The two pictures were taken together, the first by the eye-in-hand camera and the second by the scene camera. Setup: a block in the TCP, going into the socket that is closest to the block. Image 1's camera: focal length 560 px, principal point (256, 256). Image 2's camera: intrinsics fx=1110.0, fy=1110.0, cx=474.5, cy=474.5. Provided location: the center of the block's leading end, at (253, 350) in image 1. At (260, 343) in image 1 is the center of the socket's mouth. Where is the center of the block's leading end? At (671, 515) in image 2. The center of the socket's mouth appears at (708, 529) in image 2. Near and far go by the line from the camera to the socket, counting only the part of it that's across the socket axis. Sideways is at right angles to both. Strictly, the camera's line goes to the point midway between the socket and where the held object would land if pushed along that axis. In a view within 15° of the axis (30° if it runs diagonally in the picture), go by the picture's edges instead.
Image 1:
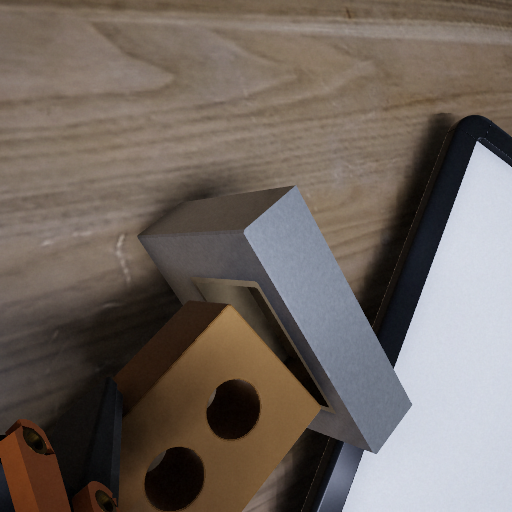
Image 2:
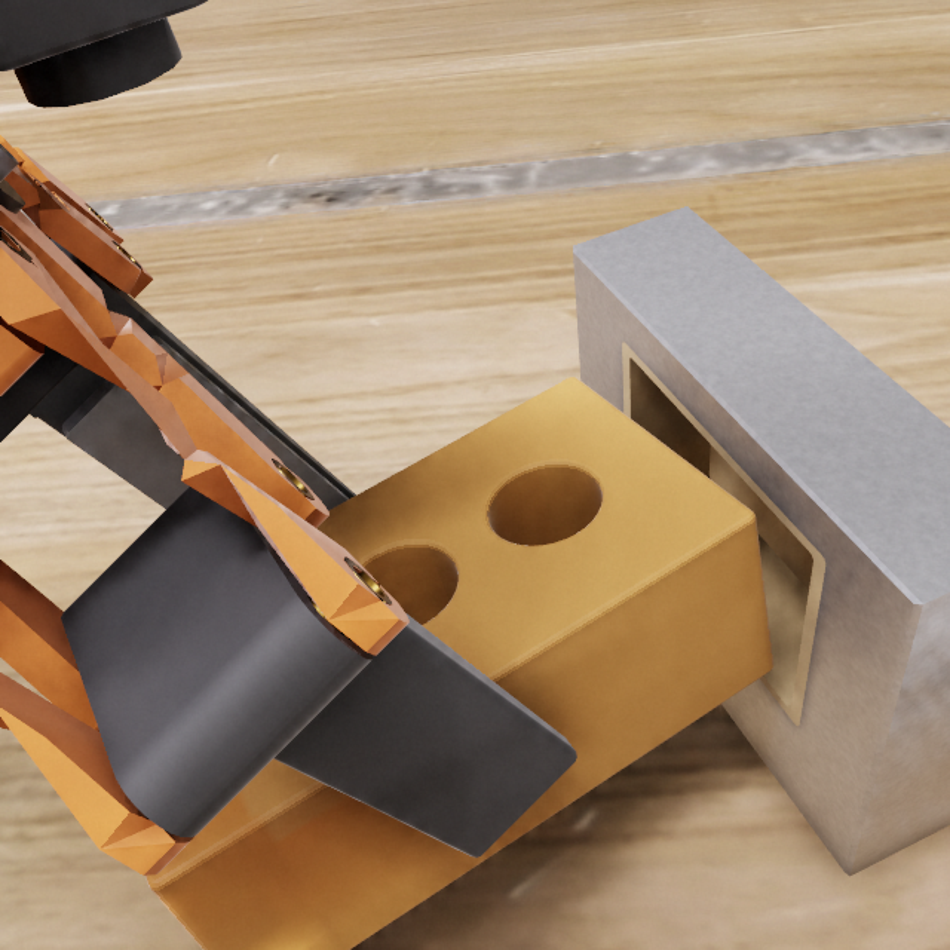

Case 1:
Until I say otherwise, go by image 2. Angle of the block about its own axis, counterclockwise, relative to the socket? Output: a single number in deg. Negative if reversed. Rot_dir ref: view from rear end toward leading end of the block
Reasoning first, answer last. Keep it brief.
Across its leading end, its midline runs from (591, 448) to (769, 596)
Matched to the socket, that would run from (588, 436) to (770, 608)
So it's rolled about 7° counterclockwise
Answer: 7
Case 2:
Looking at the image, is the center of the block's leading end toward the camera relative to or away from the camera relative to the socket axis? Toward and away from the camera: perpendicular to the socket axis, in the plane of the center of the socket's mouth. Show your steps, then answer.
Image 2: leading end at (671, 515), socket at (708, 529)
Image 1: leading end at (253, 350), socket at (260, 343)
Let g be the gap along the axis, d the offset away from image 2's camera, and s the offset downward in image 2
s ≈ -4.8 mm
In image 2 it looks 4.8 mm out along the axis: 0.93 g + 0.38 d = 4.8
In image 1 it looks 0.2 mm across the axis (right is positive): -0.93 d + 0.36 s = 0.2
Solving: g = 6.0 mm, d = -2.1 mm
Answer: toward
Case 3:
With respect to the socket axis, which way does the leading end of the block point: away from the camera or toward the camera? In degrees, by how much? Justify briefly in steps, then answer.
Leading end at (671, 515)
30 mm back along its center line: (531, 599)
If it were straight, that would be at (520, 577)
The difference has a component of 0.2 px toward the camera
At about 1.25 px/mm, that's 0.2 / 1.25 = 0.2 mm
Its rear end leans asin(0.2 / 30) = 0° that way
Answer: 0°
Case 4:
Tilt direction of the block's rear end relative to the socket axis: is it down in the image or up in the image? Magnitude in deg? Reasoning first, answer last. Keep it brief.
Leading end at (671, 515)
30 mm back along its center line: (531, 599)
If it were straight, that would be at (520, 577)
The difference has a component of 24.5 px down in the image
At about 5.82 px/mm, that's 24.5 / 5.82 = 4.2 mm
Its rear end leans asin(4.2 / 30) = 8° that way, so its leading end points up in the image
Answer: down, 8°
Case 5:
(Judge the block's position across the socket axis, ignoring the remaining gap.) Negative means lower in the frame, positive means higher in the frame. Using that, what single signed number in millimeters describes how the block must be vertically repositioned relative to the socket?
-4.8 mm
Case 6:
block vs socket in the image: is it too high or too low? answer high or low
high
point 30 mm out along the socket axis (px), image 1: (205, 399)
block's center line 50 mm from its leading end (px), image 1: (157, 460)
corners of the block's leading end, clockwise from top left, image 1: (189, 298), (230, 302), (323, 407), (271, 389)
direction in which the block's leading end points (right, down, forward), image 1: [0.64, -0.68, 0.36]
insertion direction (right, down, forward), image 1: [0.65, -0.59, 0.47]
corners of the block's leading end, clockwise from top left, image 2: (573, 372), (759, 513), (778, 668), (607, 516)
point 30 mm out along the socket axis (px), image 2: (560, 591)
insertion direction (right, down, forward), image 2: [0.91, -0.35, 0.21]
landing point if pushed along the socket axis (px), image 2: (701, 502)
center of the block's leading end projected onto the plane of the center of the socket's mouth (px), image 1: (264, 339)
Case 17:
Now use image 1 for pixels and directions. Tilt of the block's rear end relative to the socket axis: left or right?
right
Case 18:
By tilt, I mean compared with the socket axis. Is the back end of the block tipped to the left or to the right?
right
